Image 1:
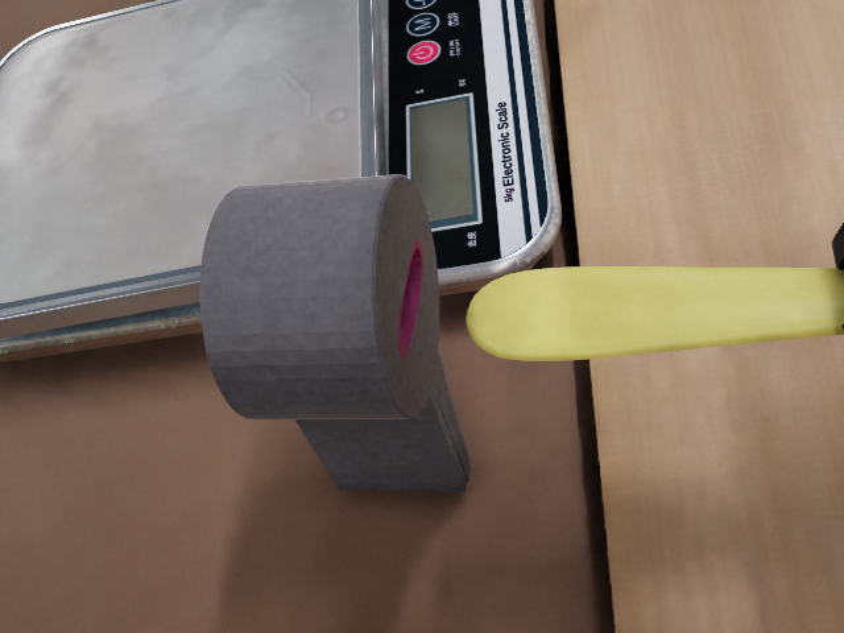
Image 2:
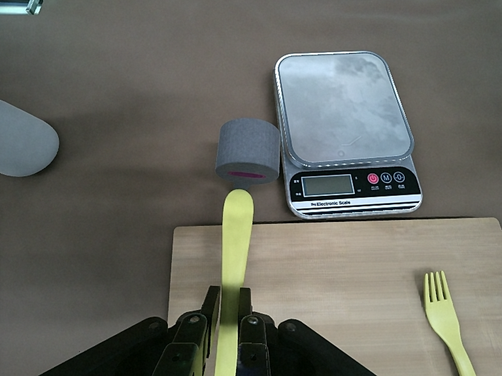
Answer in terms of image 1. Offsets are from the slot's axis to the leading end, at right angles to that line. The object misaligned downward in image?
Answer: Yes
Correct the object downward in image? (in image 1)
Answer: No
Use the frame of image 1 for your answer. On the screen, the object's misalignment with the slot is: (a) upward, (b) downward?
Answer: (b) downward
